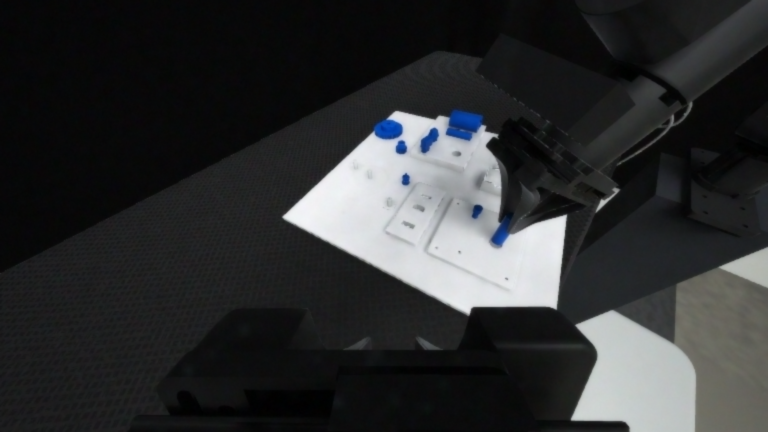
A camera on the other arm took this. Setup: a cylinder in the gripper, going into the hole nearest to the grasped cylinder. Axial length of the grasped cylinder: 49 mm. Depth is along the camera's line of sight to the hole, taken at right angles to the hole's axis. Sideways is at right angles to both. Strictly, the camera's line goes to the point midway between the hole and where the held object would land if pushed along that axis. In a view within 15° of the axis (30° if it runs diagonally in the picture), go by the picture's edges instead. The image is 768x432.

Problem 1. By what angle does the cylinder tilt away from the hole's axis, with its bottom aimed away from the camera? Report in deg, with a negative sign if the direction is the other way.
-3
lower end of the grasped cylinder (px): (497, 240)
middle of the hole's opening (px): (495, 242)
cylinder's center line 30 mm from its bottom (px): (506, 226)
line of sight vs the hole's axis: 39 degrees
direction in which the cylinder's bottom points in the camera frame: [0.00, 0.64, 0.77]
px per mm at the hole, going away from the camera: 0.6
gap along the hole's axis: 5.0 mm
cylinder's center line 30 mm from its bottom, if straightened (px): (505, 227)
